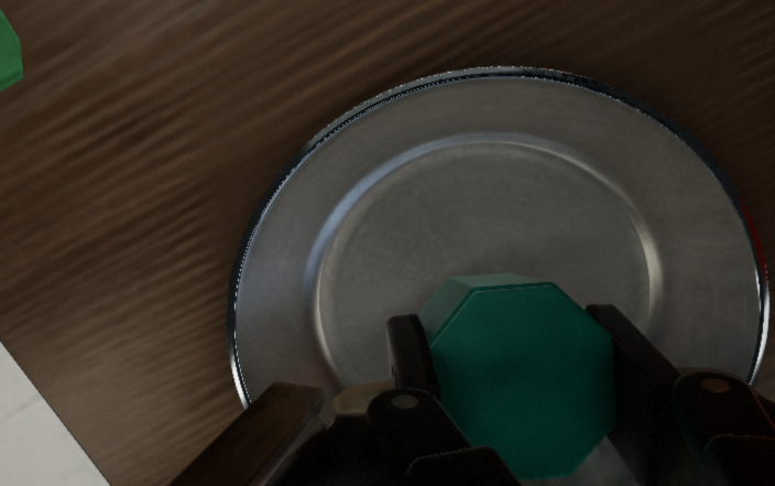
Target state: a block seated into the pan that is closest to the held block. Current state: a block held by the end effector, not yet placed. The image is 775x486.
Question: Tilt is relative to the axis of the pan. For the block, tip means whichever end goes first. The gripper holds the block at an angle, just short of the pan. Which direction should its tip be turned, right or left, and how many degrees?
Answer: Right, 8 degrees

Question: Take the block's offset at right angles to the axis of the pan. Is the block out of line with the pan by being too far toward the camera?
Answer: Yes

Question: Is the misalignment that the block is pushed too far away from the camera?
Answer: No

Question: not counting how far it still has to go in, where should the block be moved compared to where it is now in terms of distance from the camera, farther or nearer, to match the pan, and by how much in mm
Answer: farther, 1.1 mm

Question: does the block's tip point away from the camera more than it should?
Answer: yes

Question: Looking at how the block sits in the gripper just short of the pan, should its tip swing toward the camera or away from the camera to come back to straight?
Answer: Its tip should swing 17° toward the camera.

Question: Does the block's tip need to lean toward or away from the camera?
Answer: It needs to lean toward the camera.

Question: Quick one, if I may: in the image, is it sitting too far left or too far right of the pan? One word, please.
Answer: left

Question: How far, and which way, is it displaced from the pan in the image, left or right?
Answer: 2.2 mm left
